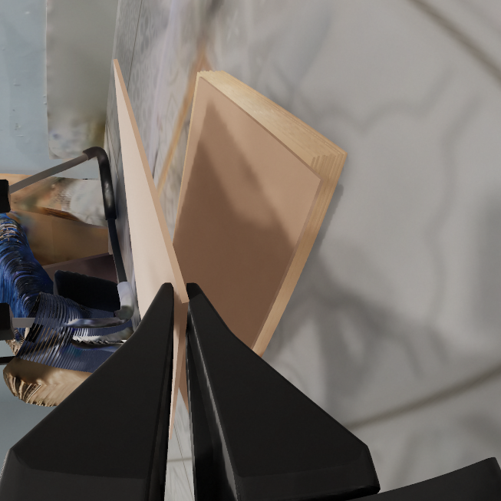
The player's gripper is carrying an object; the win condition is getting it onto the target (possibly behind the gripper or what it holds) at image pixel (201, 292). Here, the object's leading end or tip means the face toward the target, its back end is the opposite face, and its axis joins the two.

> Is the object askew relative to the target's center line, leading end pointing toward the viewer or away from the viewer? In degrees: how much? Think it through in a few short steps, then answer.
If it were straight, the object would be seen about 77° from end-on
It's seen about 86° from end-on
Its back end leans 86 - 77 = 9° away from the viewer, so its leading end points toward the viewer
Answer: 9° toward
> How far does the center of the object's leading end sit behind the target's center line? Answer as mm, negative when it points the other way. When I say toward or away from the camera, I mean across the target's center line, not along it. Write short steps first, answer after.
Leading end at (150, 307), target at (201, 292)
Gap along the axis ≈ 42.0 mm
Pushed straight on, it lands at (212, 297)
Its miss has a component of 9.7 px toward the viewer
Scale that way ≈ 0.52 px/mm
Offset = 9.7 / 0.52 = 18.7 mm
Answer: -18.7
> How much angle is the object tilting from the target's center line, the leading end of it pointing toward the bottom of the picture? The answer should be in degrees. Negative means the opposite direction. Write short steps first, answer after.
Leading end at (150, 307)
10 mm back along its center line: (134, 310)
If it were straight, that would be at (135, 309)
The difference has a component of 0.9 px toward the bottom of the picture
At about 1.6 px/mm, that's 0.9 / 1.6 = 0.6 mm
Its back end leans asin(0.6 / 10) = 3° that way, so its leading end points toward the top of the picture
Answer: -3
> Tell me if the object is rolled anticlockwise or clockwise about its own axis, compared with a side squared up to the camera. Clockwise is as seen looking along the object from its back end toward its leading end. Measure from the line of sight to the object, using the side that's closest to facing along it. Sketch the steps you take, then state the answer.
Across its leading end, its midline runs from (131, 224) to (175, 410)
Square to the camera, that would run from (130, 204) to (171, 409)
So it's rolled about 26° anticlockwise
Answer: anticlockwise
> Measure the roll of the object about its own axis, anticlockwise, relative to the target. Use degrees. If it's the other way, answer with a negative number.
-12
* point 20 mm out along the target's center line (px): (174, 296)
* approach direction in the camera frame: [0.96, -0.08, 0.28]
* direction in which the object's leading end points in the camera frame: [0.98, -0.17, 0.14]
